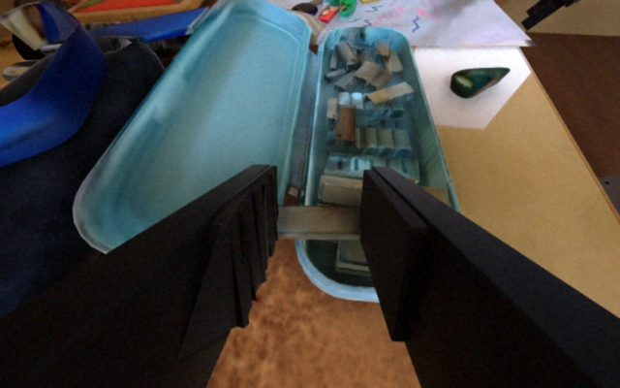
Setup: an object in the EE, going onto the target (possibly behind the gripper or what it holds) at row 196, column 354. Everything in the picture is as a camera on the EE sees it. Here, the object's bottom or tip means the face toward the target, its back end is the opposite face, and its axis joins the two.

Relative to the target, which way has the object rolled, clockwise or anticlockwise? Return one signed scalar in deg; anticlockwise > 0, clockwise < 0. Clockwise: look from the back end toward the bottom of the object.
+8.8
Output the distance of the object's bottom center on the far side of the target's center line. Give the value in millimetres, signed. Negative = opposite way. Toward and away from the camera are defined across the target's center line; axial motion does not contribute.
-21
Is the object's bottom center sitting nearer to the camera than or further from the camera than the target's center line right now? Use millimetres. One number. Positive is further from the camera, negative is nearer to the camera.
-21
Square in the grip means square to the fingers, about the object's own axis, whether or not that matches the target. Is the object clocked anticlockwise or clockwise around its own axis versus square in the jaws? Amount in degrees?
anticlockwise, 1.0°
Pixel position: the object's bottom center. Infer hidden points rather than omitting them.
(318, 225)
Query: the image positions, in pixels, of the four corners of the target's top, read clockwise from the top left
(322, 182), (390, 191), (390, 212), (318, 202)
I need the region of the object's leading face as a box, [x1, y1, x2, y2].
[277, 211, 360, 240]
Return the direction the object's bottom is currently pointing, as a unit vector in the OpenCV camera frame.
[0.03, 0.51, 0.86]
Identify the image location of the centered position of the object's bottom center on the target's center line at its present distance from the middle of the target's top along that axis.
(357, 188)
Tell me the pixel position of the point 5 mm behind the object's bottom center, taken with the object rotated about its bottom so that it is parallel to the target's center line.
(318, 220)
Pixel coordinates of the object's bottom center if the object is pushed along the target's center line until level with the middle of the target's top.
(318, 231)
